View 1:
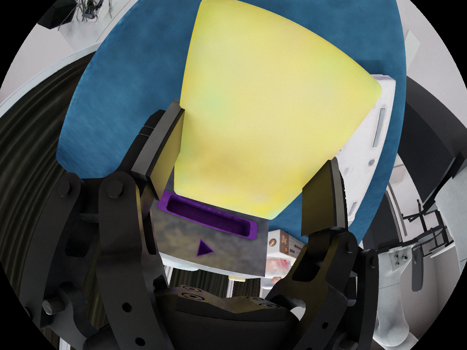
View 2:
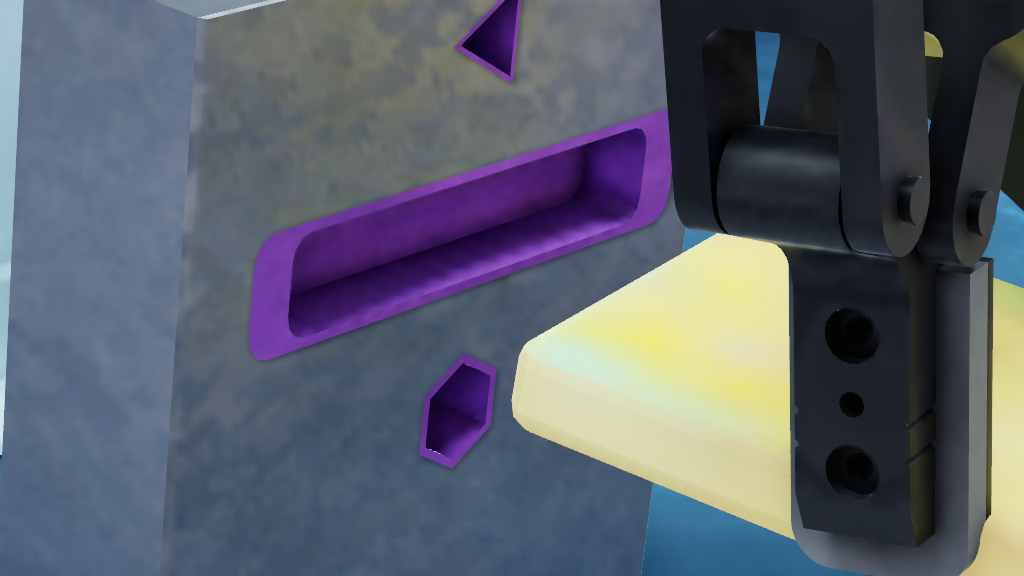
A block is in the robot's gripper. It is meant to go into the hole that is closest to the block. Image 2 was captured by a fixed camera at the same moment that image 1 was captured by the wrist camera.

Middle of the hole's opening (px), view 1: (210, 217)
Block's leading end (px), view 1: (225, 202)
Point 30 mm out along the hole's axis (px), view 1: (225, 202)
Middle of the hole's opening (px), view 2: (477, 227)
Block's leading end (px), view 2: (640, 301)
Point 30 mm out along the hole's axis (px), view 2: (652, 298)
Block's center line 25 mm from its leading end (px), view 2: (810, 366)
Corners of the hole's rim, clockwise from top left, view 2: (294, 236), (649, 123), (637, 219), (286, 343)
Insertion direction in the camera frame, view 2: [-0.76, -0.31, 0.57]
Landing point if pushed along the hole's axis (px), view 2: (473, 234)
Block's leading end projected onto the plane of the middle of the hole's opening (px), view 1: (211, 216)
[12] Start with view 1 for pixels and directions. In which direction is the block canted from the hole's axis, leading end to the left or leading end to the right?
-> Right
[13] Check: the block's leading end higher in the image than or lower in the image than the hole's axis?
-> Higher
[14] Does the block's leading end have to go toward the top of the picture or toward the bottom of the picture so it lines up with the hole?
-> Down
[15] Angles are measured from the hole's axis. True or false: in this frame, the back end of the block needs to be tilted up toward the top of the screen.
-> False
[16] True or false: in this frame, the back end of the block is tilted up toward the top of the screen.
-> True
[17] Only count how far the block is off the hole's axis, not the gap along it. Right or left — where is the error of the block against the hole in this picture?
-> Right
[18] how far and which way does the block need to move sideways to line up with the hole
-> 1 mm left
